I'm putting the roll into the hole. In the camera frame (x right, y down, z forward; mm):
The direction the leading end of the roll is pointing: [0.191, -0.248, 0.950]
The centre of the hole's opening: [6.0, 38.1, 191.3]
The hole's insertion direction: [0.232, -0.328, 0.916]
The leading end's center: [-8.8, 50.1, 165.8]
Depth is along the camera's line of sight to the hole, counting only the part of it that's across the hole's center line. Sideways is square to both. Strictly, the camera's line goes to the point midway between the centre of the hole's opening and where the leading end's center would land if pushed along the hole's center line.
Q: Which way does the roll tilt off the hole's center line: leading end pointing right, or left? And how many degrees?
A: 1 deg left
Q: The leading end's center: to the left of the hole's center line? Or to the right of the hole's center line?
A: left
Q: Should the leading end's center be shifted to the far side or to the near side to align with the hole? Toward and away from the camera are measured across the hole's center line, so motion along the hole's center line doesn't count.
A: near side
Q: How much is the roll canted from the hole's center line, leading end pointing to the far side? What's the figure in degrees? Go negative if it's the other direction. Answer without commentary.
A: 5
